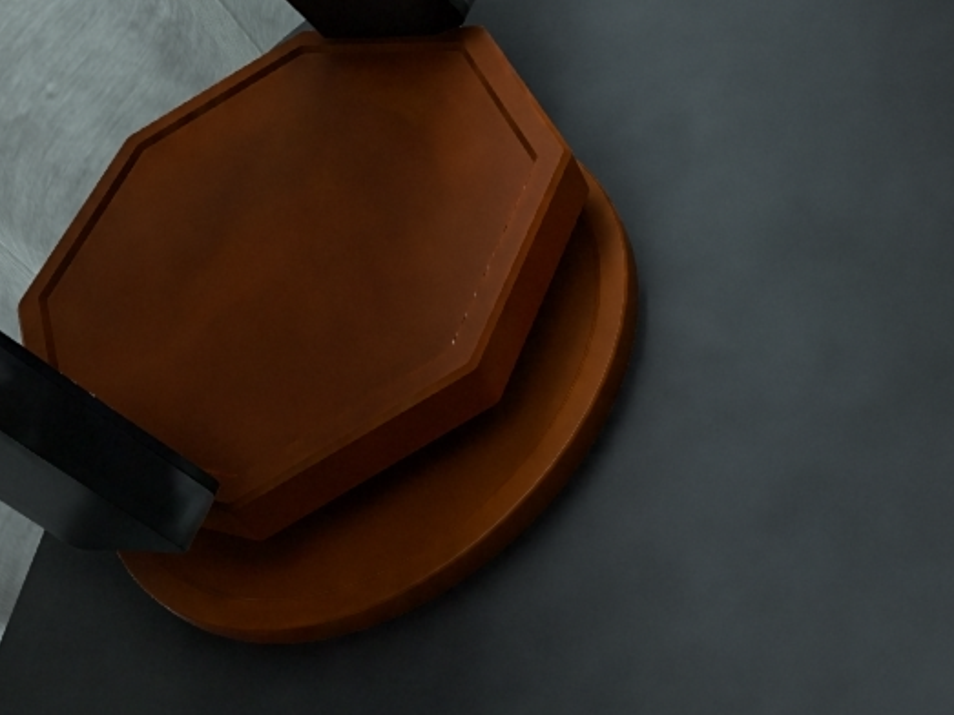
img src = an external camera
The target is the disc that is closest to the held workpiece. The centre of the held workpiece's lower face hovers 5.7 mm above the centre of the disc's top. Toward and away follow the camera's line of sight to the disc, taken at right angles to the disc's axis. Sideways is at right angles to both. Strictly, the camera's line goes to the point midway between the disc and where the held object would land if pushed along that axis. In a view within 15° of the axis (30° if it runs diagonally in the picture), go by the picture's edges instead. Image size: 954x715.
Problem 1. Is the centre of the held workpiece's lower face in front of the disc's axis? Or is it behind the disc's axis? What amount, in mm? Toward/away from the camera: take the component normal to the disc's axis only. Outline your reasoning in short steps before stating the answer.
Lower end at (301, 270), disc at (345, 347)
Gap along the axis ≈ 5.7 mm
Pushed straight on, it lands at (327, 300)
Its miss has a component of 47.8 px away from the viewer
Scale that way ≈ 5.62 px/mm
Offset = 47.8 / 5.62 = 8.5 mm
Answer: 8.5 mm behind
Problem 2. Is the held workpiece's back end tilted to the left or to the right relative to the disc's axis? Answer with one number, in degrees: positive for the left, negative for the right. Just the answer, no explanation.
-2
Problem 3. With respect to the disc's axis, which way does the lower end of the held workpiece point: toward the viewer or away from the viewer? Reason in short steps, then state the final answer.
If it were straight, the held workpiece would be seen about 53° from end-on
It's seen about 49° from end-on
Its back end leans 53 - 49 = 4° toward the viewer, so its lower end points away from the viewer
Answer: Away
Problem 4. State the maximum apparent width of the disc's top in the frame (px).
614
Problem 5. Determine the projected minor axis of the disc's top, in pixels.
398
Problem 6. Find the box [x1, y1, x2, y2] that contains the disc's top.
[98, 124, 627, 628]
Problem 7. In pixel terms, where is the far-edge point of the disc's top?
(236, 221)
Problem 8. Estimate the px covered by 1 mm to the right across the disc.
9.1
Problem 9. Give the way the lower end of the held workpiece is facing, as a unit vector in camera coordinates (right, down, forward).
[0.40, 0.60, 0.69]
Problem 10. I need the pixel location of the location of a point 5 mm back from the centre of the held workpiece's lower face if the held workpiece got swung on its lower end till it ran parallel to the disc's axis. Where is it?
(277, 242)
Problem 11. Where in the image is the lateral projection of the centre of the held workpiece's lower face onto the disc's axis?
(319, 317)
